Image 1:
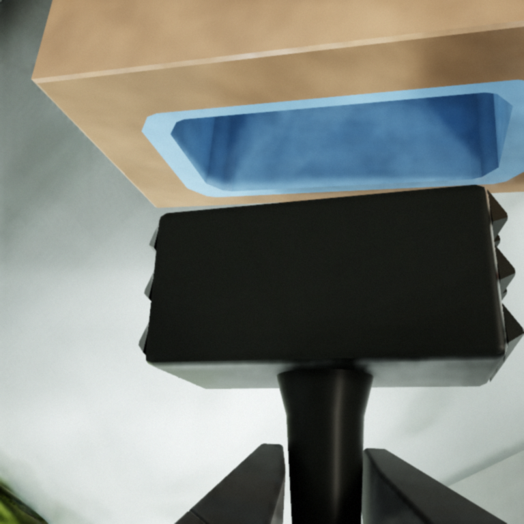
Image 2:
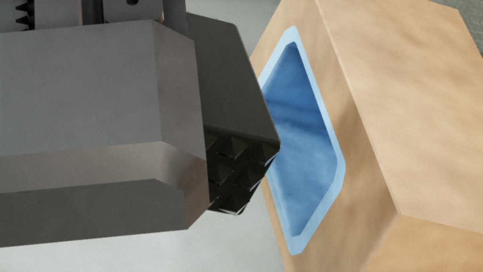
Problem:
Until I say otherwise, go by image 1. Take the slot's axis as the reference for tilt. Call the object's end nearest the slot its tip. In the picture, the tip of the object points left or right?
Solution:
left

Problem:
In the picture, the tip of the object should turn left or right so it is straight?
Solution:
right

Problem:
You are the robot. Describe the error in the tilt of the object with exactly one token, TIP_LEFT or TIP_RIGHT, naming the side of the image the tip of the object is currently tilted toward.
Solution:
TIP_LEFT

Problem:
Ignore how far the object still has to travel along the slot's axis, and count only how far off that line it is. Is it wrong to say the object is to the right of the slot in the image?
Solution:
Yes

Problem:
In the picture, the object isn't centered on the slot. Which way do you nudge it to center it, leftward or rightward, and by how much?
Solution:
Rightward, 1.8 mm
